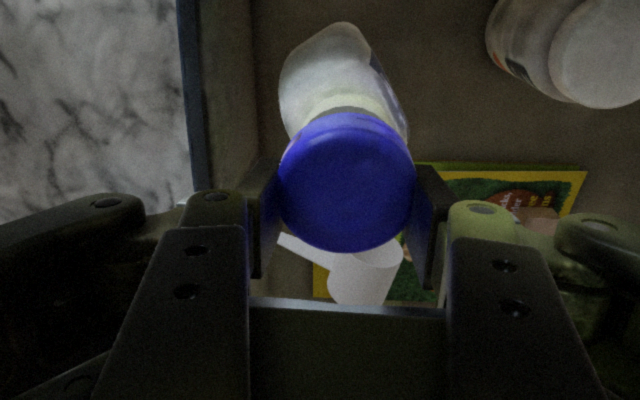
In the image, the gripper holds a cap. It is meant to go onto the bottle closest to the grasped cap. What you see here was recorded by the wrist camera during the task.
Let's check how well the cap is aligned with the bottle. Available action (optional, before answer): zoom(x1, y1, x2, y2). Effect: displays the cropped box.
zoom(220, 50, 430, 260)
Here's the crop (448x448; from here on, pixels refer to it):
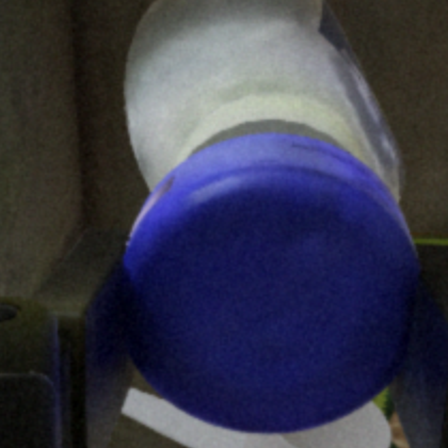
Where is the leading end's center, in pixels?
(268, 263)
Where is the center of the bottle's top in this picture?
(268, 222)
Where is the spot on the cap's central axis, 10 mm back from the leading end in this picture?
(268, 296)
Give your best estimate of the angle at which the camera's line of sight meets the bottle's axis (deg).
22.6°
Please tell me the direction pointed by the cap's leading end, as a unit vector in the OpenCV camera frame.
[0.05, -0.50, 0.87]
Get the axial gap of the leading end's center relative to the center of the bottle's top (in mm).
24.0 mm
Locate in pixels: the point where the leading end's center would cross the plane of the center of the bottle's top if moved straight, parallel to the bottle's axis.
(268, 202)
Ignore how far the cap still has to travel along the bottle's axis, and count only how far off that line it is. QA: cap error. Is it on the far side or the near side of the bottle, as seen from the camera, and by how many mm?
Near side, 3.7 mm
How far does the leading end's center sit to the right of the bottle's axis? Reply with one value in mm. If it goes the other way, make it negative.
-0.1
